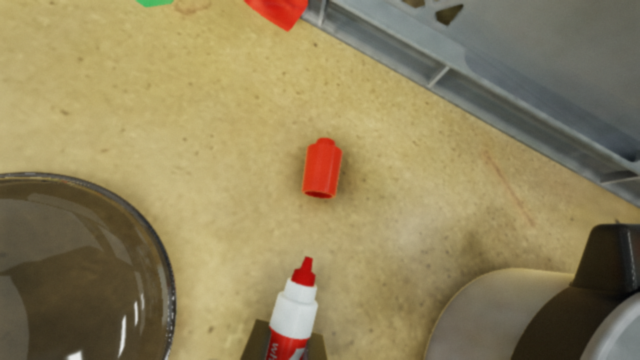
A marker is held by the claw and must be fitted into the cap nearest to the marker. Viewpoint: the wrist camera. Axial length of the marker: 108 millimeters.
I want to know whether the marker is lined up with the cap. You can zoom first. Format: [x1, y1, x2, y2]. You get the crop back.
[230, 130, 460, 360]
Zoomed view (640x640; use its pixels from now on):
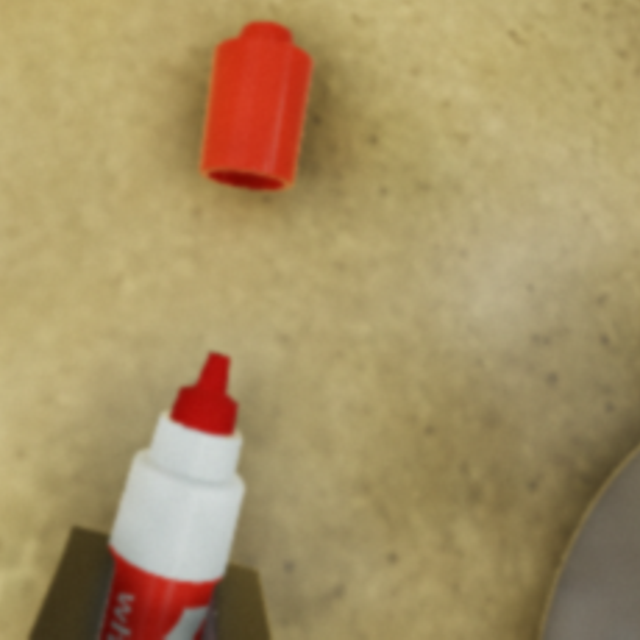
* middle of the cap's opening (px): (246, 180)
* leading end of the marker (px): (220, 354)
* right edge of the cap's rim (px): (284, 185)
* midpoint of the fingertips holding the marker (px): (145, 627)
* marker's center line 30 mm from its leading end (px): (161, 575)
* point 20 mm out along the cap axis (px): (229, 299)
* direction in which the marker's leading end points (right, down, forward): [0.26, -0.93, 0.25]
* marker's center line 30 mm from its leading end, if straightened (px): (187, 582)
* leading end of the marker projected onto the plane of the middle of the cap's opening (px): (246, 172)
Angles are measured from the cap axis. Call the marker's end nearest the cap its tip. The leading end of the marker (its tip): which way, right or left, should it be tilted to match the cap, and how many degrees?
Left, 7°
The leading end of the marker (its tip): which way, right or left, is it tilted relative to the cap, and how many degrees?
Right, 7°
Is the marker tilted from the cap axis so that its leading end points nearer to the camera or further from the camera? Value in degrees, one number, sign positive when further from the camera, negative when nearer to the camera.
-1
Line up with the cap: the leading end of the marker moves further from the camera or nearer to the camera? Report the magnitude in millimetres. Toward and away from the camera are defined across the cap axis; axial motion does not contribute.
Unclear from this view: probably between 1.0 mm nearer and 10.0 mm further. A closer look or another angle would help.
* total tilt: 7°
